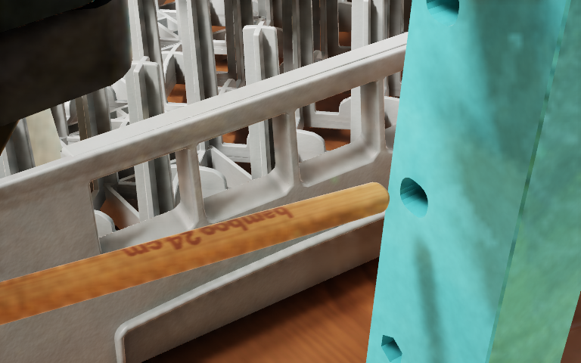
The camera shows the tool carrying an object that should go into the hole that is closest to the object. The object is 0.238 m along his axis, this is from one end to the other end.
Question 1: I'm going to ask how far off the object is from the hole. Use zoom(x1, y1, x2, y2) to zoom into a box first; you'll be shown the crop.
zoom(250, 90, 430, 270)
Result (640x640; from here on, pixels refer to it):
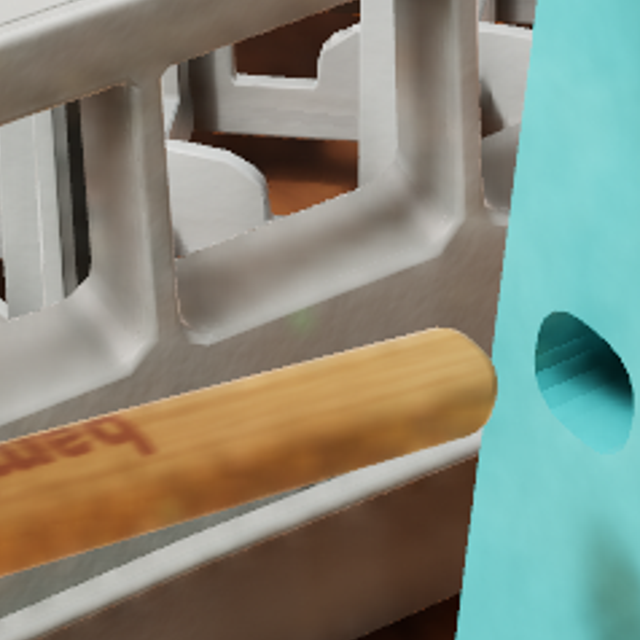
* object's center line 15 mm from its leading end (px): x=298, y=425
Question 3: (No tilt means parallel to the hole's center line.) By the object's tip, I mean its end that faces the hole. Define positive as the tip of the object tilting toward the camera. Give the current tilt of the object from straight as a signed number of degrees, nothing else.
-7.2
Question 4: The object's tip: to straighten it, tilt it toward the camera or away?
Toward, by 7.2°.
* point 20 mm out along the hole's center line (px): x=359, y=483
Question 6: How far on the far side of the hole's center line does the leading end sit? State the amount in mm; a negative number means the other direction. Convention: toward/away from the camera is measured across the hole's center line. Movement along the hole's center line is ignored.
-3
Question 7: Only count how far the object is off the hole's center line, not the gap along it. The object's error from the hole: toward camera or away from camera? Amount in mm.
Toward camera, 3 mm.
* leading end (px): x=468, y=377
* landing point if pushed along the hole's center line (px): x=587, y=325
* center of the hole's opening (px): x=583, y=382
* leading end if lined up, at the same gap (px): x=465, y=435
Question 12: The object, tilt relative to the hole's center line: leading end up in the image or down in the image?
down
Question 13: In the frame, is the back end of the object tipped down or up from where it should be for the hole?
up
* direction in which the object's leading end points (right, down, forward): [0.79, -0.20, 0.58]
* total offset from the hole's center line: 5 mm
